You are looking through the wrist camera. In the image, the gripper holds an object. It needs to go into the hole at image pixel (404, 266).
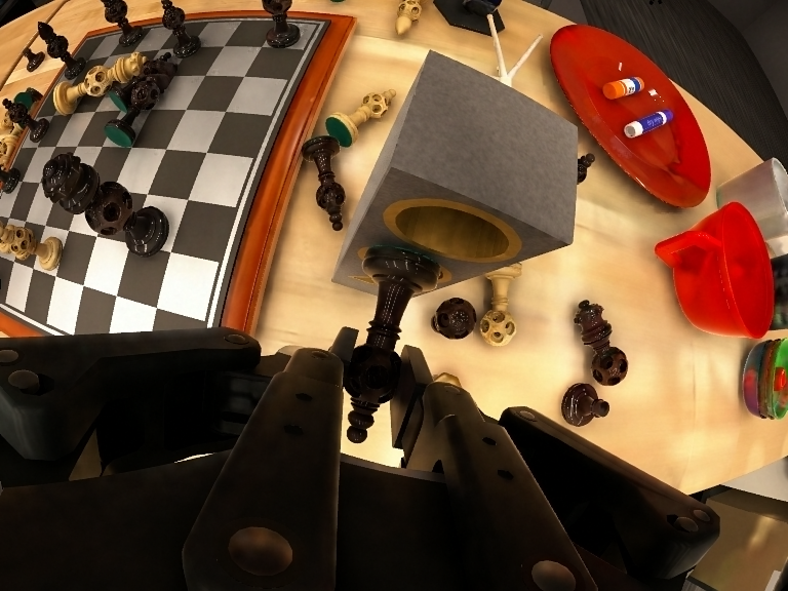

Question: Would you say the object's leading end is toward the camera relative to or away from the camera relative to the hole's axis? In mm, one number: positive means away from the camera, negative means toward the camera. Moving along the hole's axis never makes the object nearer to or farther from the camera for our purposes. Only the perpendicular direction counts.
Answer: -17.2
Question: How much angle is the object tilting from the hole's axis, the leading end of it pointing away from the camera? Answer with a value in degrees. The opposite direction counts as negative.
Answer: -0.7
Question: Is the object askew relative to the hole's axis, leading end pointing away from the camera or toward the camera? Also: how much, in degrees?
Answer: 0.7° toward
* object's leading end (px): (404, 259)
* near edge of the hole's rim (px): (407, 255)
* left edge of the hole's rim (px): (365, 255)
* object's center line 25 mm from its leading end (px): (385, 326)
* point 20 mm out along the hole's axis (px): (391, 313)
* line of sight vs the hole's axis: 75.0°
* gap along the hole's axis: 2.0 mm
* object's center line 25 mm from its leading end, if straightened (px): (386, 326)
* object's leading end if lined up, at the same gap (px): (403, 270)
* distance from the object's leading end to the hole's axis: 17.3 mm
